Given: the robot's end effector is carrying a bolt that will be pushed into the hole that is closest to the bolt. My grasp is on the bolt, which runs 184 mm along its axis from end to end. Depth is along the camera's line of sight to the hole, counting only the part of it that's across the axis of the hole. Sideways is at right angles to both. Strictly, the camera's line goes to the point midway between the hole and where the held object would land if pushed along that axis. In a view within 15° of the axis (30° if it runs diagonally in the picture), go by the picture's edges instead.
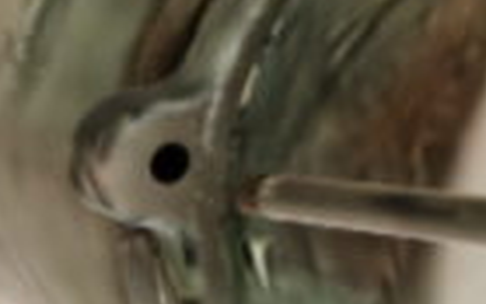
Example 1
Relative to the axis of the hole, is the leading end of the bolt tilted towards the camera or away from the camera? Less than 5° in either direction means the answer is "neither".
Away
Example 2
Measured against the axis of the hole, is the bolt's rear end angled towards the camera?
Yes
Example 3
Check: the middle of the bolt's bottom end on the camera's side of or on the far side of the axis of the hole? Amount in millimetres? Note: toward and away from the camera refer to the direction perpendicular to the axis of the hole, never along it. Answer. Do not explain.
Camera's side, 2 mm
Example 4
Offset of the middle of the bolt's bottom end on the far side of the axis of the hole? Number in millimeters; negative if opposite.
-2
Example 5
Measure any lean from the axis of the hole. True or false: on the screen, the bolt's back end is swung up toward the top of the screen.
True
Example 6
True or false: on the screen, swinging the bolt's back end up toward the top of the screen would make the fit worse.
True
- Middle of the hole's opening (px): [170, 163]
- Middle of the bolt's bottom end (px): [250, 192]
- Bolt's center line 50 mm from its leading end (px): [461, 218]
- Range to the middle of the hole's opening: 25.0 cm
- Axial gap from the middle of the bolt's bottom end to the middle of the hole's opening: 22 mm
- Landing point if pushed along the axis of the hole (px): [159, 159]
